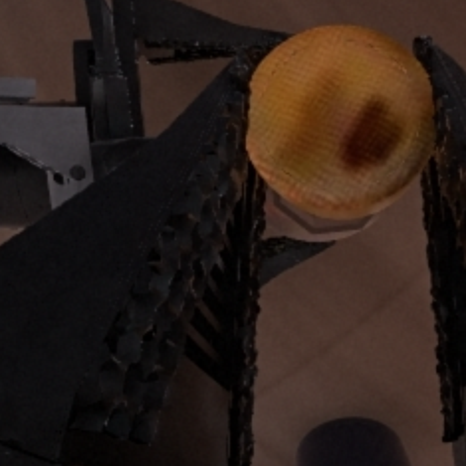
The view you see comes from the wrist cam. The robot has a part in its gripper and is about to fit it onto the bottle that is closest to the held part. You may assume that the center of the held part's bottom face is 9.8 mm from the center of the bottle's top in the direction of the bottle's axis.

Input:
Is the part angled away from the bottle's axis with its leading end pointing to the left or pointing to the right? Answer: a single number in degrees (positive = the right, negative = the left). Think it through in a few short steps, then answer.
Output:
Leading end at [342, 138]
10 mm back along its center line: [340, 125]
If it were straight, that would be at [347, 139]
The difference has a component of 6.3 px to the left
At about 5.8 px/mm, that's 6.3 / 5.8 = 1.1 mm
Its rear end leans asin(1.1 / 10) = 6° that way, so its leading end points to the right
=> +6
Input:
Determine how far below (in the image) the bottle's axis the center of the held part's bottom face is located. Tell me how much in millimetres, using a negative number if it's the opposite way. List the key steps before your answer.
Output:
Leading end at [342, 138], bottle at [330, 176]
Gap along the axis ≈ 9.8 mm
Pushed straight on, it lands at [338, 136]
Its miss has a component of 39.3 px toward the top of the picture
Scale that way ≈ 4.64 px/mm
Offset = 39.3 / 4.64 = 8.5 mm
=> -8.5
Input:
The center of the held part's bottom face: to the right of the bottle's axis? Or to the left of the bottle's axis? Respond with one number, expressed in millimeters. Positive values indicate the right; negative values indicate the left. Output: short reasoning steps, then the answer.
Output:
Leading end at [342, 138], bottle at [330, 176]
Gap along the axis ≈ 9.8 mm
Pushed straight on, it lands at [338, 136]
Its miss has a component of 7.1 px to the right
Scale that way ≈ 4.82 px/mm
Offset = 7.1 / 4.82 = 1.5 mm
=> +1.5
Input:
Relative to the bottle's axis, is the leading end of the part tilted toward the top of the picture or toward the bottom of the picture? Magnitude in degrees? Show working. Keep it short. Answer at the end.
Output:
Leading end at [342, 138]
10 mm back along its center line: [340, 125]
If it were straight, that would be at [347, 139]
The difference has a component of 13.8 px toward the top of the picture
At about 5.64 px/mm, that's 13.8 / 5.64 = 2.4 mm
Its rear end leans asin(2.4 / 10) = 14° that way, so its leading end points toward the bottom of the picture
=> down, 14°
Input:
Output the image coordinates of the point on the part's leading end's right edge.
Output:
[425, 133]
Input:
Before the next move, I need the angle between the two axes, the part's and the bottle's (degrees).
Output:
16°
